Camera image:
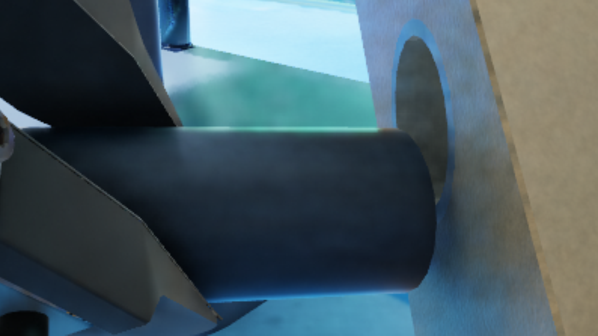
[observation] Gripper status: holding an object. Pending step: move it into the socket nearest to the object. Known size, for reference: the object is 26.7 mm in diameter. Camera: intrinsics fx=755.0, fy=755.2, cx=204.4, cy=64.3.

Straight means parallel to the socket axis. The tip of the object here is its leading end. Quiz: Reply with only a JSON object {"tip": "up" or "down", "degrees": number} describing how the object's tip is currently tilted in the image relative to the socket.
{"tip": "down", "degrees": 3}
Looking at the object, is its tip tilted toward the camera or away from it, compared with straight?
away
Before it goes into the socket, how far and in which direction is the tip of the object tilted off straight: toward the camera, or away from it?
12° away from the camera
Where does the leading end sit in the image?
[395, 208]
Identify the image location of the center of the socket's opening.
[418, 121]
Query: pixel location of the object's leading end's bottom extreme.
[399, 292]
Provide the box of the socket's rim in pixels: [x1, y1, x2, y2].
[395, 36, 447, 208]
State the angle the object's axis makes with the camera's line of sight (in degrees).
64
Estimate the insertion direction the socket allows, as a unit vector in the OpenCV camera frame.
[1.00, -0.06, 0.01]
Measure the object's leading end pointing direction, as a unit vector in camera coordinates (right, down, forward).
[0.98, 0.02, 0.21]
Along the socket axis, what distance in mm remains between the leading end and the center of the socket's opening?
6 mm
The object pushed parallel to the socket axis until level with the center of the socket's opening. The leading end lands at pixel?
[428, 206]
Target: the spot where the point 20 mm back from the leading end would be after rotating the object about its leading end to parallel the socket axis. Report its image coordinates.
[275, 216]
